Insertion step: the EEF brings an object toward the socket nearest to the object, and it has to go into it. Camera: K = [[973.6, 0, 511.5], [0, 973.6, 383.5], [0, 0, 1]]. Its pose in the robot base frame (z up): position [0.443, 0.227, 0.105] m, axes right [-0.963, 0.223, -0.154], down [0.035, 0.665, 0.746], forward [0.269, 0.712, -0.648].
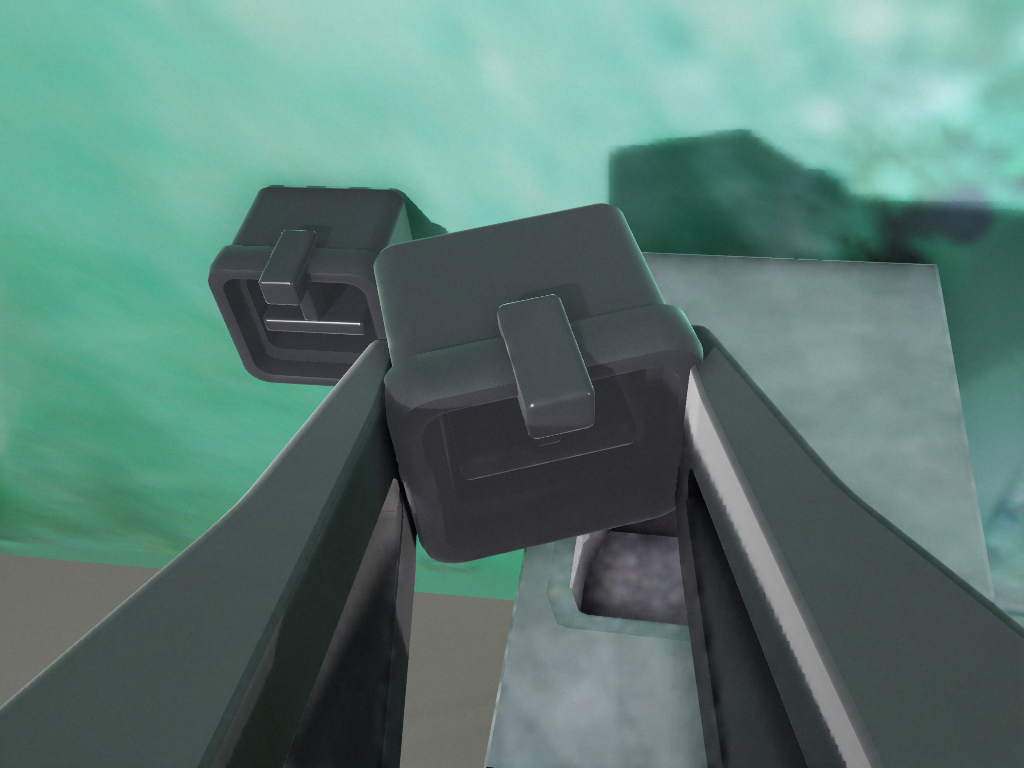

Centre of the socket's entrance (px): (699, 543)
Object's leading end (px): (537, 463)
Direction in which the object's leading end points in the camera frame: [0.07, 0.65, 0.75]
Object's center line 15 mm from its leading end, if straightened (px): (527, 379)
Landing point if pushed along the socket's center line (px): (548, 561)
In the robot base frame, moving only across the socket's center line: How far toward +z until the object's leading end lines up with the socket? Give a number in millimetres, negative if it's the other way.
-5
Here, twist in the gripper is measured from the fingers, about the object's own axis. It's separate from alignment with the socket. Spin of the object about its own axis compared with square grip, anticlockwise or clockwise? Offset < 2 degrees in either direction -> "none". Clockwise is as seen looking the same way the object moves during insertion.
Anticlockwise
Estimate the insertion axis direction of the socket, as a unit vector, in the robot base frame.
[0.14, 0.99, 0.00]
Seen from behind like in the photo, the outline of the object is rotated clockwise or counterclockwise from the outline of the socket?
counterclockwise
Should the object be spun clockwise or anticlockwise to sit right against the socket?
clockwise
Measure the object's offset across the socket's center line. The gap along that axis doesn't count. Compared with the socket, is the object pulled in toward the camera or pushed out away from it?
Pulled in
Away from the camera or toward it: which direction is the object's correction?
Away from the camera.
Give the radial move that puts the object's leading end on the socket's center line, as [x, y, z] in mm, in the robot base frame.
[-19.8, 2.7, -4.7]
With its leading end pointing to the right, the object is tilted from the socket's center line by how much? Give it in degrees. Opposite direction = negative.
-1
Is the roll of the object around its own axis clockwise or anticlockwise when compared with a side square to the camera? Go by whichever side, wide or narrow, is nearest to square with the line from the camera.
Anticlockwise
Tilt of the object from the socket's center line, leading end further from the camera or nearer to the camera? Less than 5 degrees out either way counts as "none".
none
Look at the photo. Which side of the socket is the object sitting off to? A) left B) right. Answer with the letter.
A
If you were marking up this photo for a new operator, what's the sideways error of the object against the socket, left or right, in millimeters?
Left, 20 mm
